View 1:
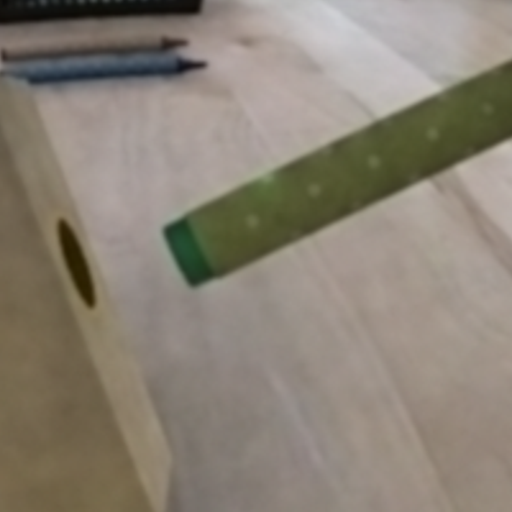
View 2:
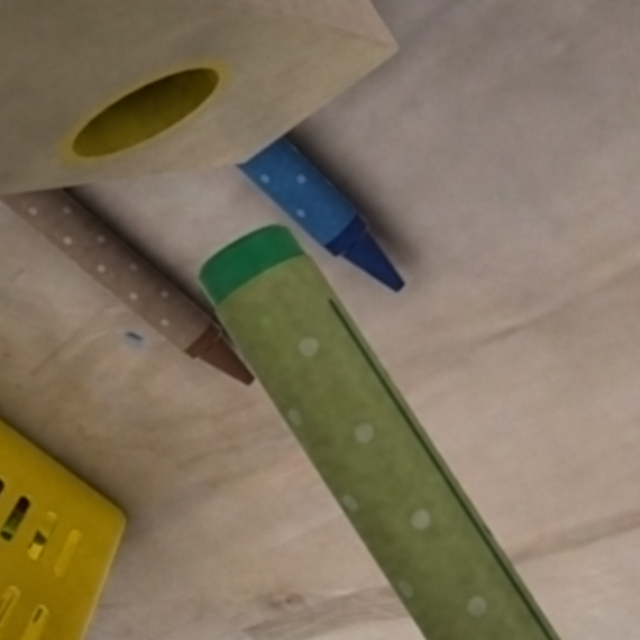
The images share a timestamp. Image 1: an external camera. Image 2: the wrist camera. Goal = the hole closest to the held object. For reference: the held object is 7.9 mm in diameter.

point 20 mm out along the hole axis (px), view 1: (249, 203)

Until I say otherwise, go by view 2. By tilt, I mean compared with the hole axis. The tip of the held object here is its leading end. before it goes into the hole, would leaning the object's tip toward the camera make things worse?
no

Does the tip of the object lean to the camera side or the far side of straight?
It leans to the far side, by 7.3°.
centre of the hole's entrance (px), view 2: (148, 113)
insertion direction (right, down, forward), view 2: [-0.54, -0.84, -0.10]
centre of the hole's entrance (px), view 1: (77, 263)

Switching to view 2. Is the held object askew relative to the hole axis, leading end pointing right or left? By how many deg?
1.2° right
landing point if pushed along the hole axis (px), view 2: (157, 125)
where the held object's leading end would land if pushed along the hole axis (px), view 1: (84, 291)
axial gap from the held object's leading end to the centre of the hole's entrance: 10.7 mm
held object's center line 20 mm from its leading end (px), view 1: (343, 177)
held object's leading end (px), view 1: (176, 259)
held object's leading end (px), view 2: (242, 250)
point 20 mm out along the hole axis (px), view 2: (314, 357)

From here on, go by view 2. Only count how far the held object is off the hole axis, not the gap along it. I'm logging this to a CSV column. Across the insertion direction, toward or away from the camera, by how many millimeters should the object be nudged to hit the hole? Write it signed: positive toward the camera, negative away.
3.4

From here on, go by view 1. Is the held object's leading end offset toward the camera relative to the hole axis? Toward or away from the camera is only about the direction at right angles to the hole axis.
yes
